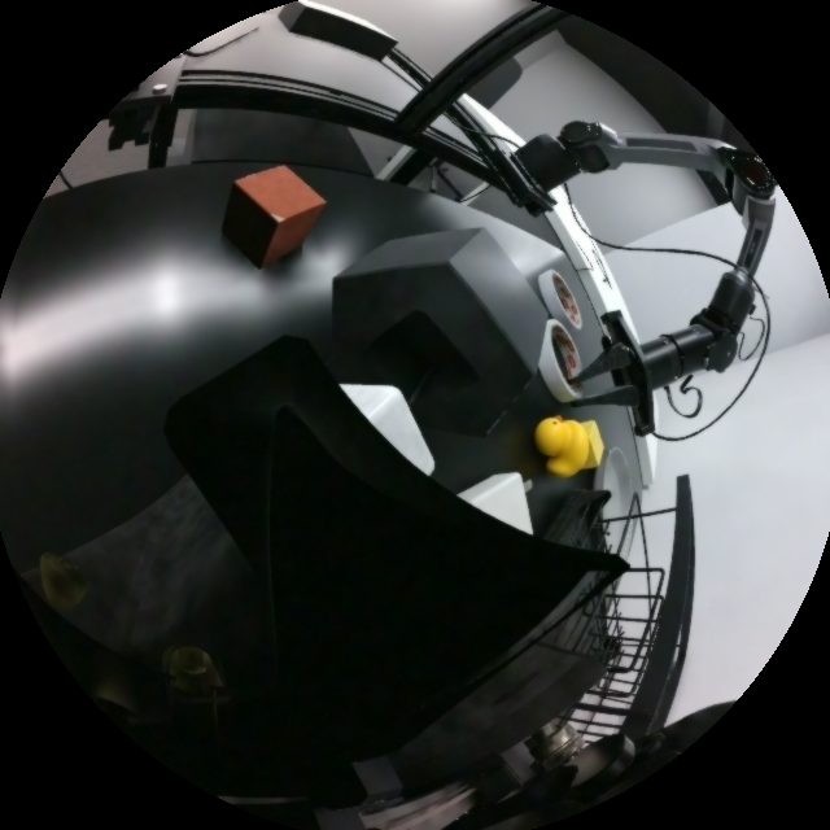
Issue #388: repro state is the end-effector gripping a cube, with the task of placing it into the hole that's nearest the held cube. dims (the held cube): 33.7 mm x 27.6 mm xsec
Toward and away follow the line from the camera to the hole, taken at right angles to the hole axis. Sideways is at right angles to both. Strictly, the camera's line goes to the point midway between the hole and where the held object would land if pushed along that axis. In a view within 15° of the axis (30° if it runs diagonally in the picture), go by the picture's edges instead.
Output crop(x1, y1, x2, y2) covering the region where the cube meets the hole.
crop(280, 260, 540, 520)
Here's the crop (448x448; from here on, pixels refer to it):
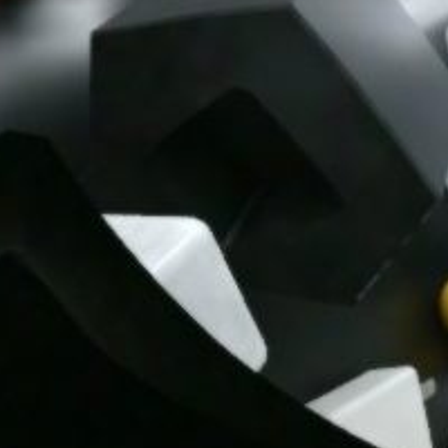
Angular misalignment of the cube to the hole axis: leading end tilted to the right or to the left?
right
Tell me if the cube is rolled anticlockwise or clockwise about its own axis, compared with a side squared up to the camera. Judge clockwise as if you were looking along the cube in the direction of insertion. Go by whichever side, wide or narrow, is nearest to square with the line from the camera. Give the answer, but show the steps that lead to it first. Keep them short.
Across its leading end, its midline runs from (132, 209) to (201, 334)
Square to the camera, that would run from (111, 220) to (228, 333)
So it's rolled about 33° clockwise
=> clockwise
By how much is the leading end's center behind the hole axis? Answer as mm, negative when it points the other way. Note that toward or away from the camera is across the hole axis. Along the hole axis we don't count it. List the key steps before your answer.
Leading end at (169, 277), hole at (233, 181)
Gap along the axis ≈ 24.3 mm
Pushed straight in, it lands at (233, 183)
Its miss has a component of 1.5 px away from the viewer
Scale that way ≈ 3.48 px/mm
Offset = 1.5 / 3.48 = 0.4 mm
=> 0.4
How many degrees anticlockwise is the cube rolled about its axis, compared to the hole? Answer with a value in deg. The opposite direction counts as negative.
-20
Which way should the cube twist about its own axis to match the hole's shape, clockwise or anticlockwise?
anticlockwise
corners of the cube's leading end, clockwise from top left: (76, 209), (210, 211), (276, 353), (143, 319)
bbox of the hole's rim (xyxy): [134, 80, 350, 254]
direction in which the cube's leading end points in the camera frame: [0.56, -0.63, 0.54]
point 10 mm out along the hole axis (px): (209, 216)
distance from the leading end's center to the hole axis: 0.5 mm
